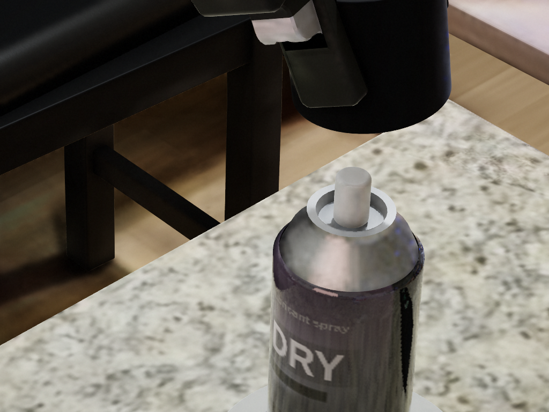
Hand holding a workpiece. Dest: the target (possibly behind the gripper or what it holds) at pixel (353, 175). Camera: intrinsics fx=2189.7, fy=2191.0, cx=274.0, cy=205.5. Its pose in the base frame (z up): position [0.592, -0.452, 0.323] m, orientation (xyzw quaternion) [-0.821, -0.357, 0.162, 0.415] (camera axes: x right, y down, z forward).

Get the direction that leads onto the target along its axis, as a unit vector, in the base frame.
[0.00, 0.00, -1.00]
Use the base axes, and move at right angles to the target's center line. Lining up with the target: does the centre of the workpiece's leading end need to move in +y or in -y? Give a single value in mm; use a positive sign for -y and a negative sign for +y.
5
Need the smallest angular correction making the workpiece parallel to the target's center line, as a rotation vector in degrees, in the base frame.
[-3, 7, 0]
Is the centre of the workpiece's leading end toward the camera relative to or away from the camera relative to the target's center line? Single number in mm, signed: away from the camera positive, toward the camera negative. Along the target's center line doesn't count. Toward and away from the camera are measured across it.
3
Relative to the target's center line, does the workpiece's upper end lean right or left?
Left
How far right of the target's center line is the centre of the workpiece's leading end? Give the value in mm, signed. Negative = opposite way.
4
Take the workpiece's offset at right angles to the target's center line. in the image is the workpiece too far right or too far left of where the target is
too far right
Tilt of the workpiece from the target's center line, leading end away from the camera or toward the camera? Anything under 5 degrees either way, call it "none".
none
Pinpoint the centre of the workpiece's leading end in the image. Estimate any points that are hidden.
(371, 90)
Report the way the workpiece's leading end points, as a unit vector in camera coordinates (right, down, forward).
[0.09, 0.82, 0.57]
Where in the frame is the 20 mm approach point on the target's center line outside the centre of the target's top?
(356, 125)
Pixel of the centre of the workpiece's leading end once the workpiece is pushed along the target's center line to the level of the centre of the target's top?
(366, 171)
